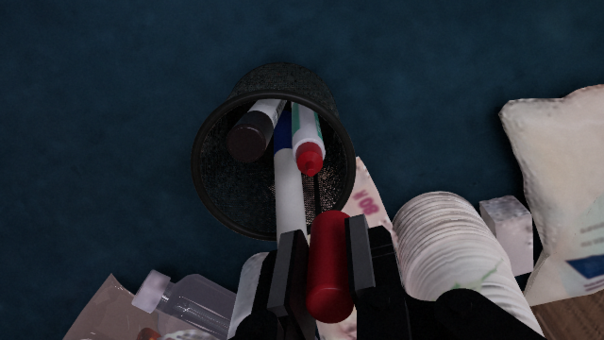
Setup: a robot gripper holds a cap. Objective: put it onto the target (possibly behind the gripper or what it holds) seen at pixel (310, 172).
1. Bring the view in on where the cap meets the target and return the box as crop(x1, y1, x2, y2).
crop(280, 140, 460, 320)
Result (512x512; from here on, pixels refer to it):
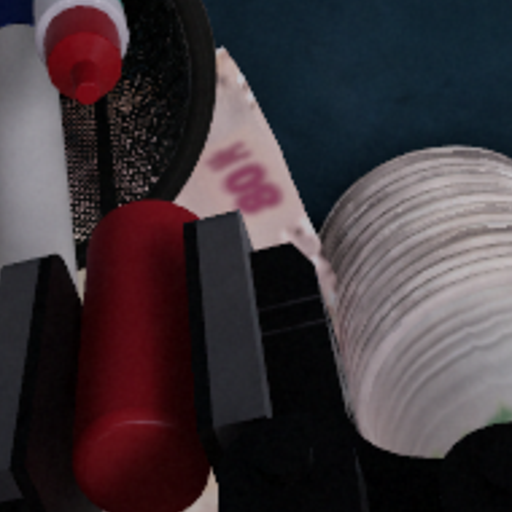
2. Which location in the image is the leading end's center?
(152, 256)
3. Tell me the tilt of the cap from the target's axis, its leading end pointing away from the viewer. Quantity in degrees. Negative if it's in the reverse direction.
2
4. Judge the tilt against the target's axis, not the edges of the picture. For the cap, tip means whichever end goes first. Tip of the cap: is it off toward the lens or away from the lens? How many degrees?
Away from the lens, 2°
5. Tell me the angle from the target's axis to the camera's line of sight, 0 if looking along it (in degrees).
25
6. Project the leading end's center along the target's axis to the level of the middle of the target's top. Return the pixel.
(139, 140)
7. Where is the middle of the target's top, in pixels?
(87, 94)
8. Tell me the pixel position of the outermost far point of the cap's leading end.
(155, 311)
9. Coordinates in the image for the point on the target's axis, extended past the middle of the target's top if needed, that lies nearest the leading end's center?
(90, 203)
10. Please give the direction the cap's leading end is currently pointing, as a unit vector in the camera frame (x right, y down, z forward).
[0.09, -0.39, 0.92]
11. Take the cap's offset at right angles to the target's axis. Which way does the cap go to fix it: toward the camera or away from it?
Toward the camera, 9 mm.
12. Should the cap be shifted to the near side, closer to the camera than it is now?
Yes
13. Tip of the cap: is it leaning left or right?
Right.
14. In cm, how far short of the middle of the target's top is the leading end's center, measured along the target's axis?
3.5 cm
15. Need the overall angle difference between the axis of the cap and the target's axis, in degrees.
5
